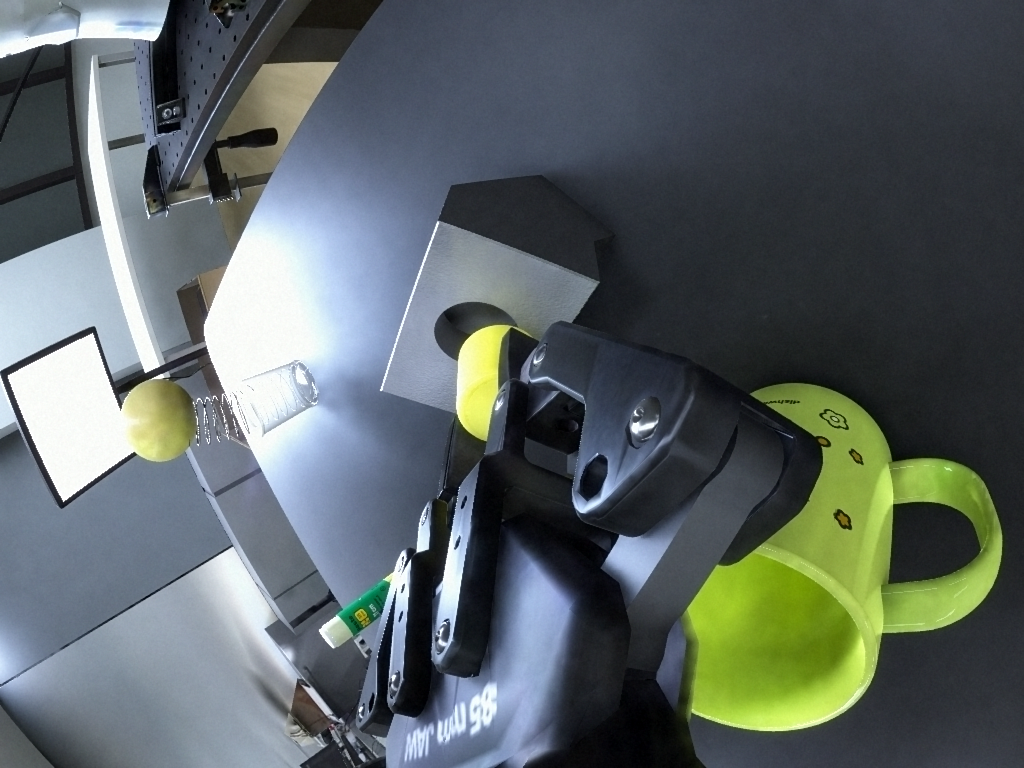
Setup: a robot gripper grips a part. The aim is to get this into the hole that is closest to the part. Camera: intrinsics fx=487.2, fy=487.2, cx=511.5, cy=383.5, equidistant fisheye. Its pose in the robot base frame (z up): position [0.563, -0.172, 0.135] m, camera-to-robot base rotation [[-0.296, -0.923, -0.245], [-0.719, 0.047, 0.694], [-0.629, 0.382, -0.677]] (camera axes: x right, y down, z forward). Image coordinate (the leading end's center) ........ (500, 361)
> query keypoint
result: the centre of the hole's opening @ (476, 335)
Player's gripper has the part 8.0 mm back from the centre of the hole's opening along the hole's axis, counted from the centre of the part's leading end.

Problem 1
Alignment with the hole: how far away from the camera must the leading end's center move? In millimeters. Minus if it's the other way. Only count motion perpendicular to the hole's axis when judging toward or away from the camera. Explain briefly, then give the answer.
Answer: Leading end at (500, 361), hole at (476, 335)
Gap along the axis ≈ 8.0 mm
Pushed straight in, it lands at (501, 346)
Its miss has a component of 7.8 px further from the camera
Scale that way ≈ 1.94 px/mm
Offset = 7.8 / 1.94 = 4.0 mm
Answer: -4.0

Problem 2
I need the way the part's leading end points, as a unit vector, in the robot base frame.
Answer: [0.34, 0.58, -0.73]

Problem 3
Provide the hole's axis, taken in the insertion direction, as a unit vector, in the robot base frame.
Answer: [0.50, 0.39, -0.77]

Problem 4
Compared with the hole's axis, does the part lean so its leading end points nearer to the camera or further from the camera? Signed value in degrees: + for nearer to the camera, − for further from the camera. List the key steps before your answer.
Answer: Leading end at (500, 361)
10 mm back along its center line: (501, 376)
If it were straight, that would be at (498, 381)
The difference has a component of 4.5 px nearer to the camera
At about 1.93 px/mm, that's 4.5 / 1.93 = 2.3 mm
Its rear end leans asin(2.3 / 10) = 13° that way, so its leading end points further from the camera
Answer: -13

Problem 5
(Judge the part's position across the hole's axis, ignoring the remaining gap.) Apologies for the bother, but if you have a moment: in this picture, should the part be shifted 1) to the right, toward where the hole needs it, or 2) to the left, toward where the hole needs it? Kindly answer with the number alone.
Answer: 2

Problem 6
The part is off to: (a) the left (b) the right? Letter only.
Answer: b

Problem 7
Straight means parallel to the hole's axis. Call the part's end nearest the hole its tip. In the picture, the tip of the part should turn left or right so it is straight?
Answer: right

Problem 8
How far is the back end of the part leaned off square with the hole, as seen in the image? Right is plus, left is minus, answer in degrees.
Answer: 5°

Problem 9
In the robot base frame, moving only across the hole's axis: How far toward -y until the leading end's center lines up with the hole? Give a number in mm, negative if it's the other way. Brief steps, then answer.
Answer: Move to the right ≈ -9.8 mm, along [-0.42, -0.67, -0.62]
Move further from the camera ≈ -4.0 mm, along [-0.76, 0.63, -0.17]
y: -9.8 × -0.67 + -4.0 × 0.63 = 4.0 mm
Answer: -4.0

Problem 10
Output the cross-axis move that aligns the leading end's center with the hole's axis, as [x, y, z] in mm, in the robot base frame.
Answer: [7.1, 4.0, 6.7]
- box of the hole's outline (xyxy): [434, 302, 519, 366]
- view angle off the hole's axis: 43°
